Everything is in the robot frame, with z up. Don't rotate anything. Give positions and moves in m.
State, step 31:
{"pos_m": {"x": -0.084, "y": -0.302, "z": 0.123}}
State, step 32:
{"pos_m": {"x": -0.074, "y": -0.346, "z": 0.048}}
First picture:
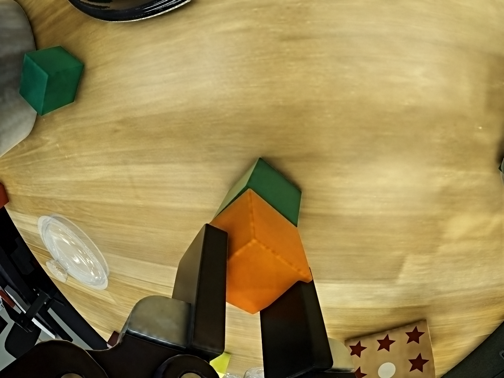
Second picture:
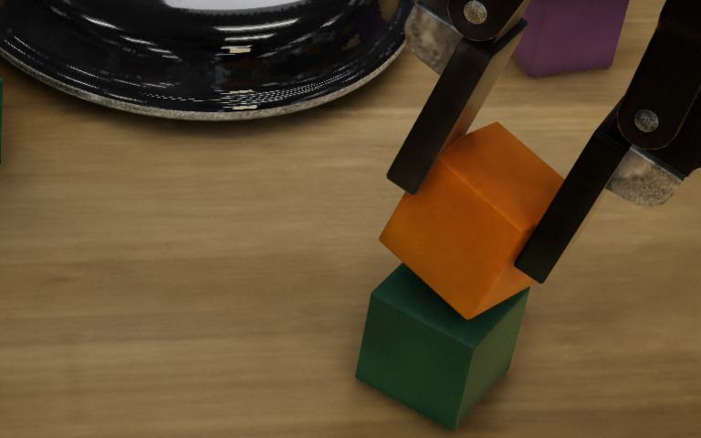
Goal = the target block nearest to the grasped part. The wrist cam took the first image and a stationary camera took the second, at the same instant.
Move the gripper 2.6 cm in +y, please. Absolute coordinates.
{"x": -0.074, "y": -0.320, "z": 0.048}

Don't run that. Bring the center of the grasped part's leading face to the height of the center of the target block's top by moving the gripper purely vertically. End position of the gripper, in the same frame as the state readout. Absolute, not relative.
{"x": -0.074, "y": -0.346, "z": 0.043}

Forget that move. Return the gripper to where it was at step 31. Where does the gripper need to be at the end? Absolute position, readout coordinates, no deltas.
{"x": -0.084, "y": -0.302, "z": 0.123}
